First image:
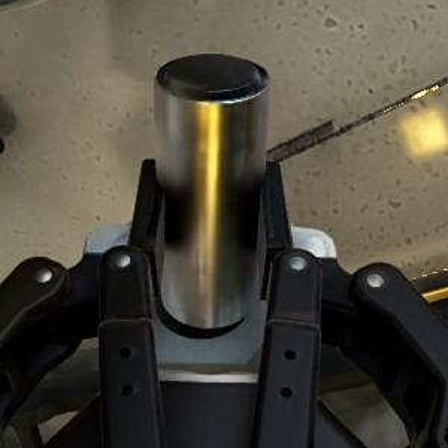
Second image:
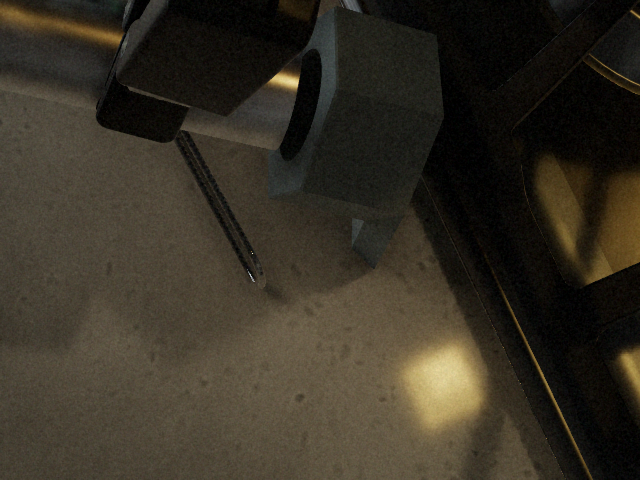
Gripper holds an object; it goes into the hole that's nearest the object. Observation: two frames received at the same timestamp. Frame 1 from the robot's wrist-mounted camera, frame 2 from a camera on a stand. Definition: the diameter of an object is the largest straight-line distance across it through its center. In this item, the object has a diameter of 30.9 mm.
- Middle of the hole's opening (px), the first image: (202, 301)
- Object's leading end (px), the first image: (208, 294)
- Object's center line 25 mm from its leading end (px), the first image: (209, 236)
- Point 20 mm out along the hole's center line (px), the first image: (199, 261)
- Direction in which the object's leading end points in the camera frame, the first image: [-0.03, 0.88, 0.47]
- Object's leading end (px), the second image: (287, 95)
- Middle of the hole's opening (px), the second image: (299, 105)
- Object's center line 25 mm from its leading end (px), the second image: (198, 75)
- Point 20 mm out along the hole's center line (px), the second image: (231, 87)
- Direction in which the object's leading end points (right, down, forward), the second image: [0.96, 0.20, 0.21]
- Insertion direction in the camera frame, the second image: [0.92, 0.20, 0.32]
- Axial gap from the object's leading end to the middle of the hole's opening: 3.8 mm
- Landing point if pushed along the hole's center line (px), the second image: (299, 99)
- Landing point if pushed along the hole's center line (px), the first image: (208, 301)

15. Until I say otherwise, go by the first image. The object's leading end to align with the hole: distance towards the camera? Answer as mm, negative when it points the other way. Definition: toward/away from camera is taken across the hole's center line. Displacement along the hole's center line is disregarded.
-0.3

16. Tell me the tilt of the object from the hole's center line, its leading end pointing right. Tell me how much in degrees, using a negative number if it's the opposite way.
-4

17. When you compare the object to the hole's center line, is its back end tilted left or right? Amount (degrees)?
4° right

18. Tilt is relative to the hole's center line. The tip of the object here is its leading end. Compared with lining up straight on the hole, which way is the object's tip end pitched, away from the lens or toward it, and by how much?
Toward the lens, 5°

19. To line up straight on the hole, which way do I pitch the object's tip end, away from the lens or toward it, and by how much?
Away from the lens, 5°

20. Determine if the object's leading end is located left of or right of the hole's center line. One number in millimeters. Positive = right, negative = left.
2.1

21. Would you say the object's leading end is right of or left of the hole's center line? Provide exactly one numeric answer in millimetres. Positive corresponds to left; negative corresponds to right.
-2.1

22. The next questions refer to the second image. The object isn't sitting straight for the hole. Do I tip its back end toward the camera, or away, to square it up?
Toward

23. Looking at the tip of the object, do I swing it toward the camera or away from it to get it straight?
Away
